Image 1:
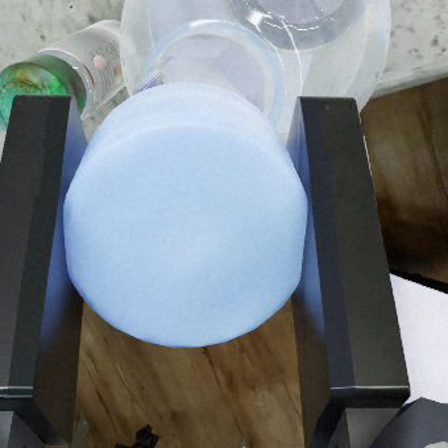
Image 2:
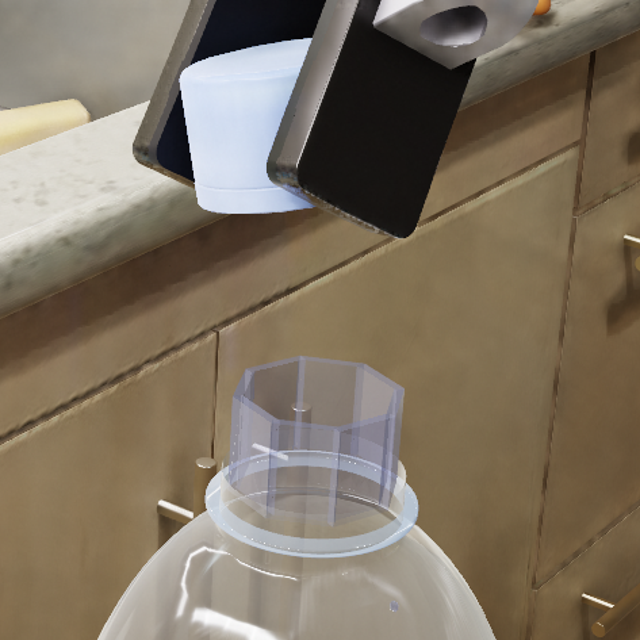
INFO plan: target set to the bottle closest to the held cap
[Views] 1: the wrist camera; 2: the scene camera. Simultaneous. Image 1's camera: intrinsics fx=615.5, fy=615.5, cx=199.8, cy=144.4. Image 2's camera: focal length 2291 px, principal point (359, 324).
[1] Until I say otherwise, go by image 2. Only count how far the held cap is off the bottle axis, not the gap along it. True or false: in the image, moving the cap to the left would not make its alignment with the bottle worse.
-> False
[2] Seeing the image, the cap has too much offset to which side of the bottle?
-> The left
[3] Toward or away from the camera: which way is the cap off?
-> Away from the camera
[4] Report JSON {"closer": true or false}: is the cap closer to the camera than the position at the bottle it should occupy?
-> {"closer": false}
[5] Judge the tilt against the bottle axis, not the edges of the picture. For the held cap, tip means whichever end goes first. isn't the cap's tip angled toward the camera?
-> yes
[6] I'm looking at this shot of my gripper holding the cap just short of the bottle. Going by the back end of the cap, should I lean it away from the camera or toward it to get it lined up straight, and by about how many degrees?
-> Toward the camera, 9°
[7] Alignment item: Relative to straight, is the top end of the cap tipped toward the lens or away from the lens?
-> The top end is tipped 9° away from the lens.
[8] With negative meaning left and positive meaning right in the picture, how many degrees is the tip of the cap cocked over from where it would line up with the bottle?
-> 12°
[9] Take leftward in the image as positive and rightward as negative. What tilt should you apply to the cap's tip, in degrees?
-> 12°
